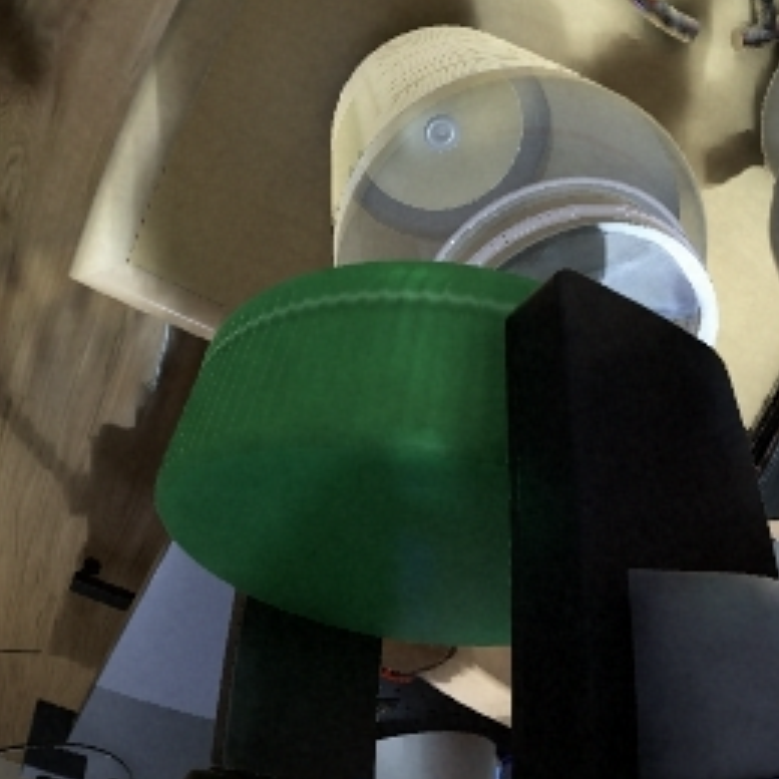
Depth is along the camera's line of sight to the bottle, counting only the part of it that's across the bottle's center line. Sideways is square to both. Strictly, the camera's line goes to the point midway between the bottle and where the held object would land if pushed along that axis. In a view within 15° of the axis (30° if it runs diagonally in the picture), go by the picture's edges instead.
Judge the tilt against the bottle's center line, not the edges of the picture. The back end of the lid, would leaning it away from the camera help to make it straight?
No
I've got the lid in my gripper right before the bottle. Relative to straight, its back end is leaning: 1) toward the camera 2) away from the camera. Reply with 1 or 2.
2
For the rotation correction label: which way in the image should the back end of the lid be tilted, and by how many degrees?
Right, 20°
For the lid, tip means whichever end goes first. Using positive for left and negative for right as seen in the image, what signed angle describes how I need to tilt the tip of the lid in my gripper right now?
20°
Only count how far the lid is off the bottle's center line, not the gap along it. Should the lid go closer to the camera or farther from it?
Farther
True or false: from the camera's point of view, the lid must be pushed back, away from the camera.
True
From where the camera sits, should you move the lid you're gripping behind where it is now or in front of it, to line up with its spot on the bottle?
Behind
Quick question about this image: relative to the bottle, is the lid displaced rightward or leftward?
It's displaced leftward.
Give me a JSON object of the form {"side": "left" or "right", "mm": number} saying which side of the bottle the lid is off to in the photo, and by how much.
{"side": "left", "mm": 23.3}
